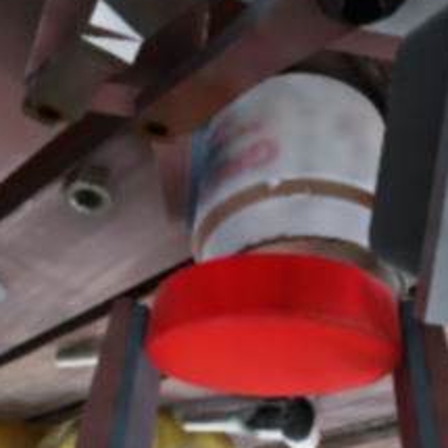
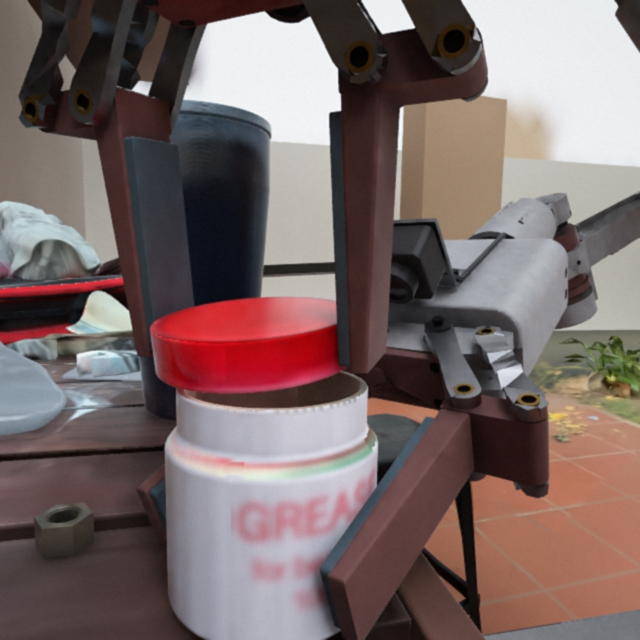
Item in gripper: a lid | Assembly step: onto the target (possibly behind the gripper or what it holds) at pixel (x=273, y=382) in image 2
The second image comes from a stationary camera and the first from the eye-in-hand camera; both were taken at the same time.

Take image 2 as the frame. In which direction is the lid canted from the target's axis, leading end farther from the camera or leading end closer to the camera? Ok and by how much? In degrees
Farther, 6 degrees

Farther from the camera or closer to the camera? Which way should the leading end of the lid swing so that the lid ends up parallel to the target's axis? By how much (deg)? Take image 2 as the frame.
Closer, 6 degrees

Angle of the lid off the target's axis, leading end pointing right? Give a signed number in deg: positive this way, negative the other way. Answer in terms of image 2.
+5

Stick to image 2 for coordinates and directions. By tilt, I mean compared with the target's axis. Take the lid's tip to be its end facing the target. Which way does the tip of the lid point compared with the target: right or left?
Right

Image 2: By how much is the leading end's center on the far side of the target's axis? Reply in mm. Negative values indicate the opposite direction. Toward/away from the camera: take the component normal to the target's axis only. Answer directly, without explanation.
+7.5

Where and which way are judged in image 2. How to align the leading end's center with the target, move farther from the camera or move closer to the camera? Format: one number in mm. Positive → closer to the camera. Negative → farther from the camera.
+7.5

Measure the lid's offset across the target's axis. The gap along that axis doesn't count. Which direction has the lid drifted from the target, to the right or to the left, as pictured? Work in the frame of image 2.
It has drifted to the left.
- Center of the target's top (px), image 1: (302, 301)
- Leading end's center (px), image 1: (273, 311)
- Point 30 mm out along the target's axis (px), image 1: (309, 424)
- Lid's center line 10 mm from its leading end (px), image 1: (273, 353)
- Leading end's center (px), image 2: (258, 357)
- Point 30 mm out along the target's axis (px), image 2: (274, 271)
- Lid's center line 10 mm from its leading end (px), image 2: (255, 323)
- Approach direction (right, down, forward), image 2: [-0.02, 0.99, 0.12]
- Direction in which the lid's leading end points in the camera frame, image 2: [0.05, 0.97, 0.22]
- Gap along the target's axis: 5.5 mm
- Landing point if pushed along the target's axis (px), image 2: (258, 376)
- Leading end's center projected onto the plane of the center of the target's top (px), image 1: (273, 292)

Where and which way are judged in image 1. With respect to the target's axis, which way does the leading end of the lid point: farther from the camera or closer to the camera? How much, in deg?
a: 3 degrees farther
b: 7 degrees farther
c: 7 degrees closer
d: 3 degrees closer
c

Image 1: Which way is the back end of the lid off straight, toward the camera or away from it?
Away from the camera, by 7°.

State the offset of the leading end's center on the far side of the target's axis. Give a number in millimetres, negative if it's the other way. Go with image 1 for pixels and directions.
-4.7

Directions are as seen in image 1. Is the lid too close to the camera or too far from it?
Too close
